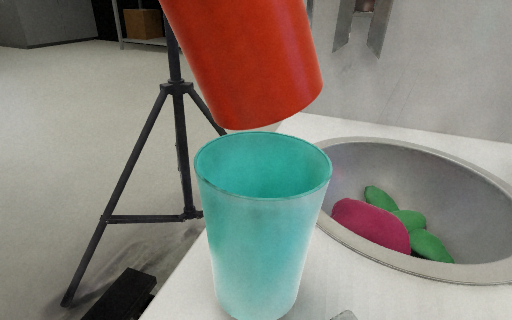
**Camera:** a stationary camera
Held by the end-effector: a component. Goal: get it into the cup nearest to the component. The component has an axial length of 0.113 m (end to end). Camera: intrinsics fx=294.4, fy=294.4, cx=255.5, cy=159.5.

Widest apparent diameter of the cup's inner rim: 133 px
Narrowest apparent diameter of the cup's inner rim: 65 px
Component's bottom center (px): [267, 101]
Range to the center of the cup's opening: 10.4 cm
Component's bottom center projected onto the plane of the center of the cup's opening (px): [264, 159]
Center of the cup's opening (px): [263, 158]
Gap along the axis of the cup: 21 mm
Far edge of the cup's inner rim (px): [264, 131]
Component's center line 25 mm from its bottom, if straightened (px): [272, 13]

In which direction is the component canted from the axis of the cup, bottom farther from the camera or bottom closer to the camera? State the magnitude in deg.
Farther, 5.5 degrees

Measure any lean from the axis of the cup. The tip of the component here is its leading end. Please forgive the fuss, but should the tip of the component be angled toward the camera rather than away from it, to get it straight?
Yes
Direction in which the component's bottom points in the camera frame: [0.33, 0.79, 0.52]
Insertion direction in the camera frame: [-0.04, 0.87, 0.49]
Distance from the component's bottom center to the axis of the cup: 1 mm
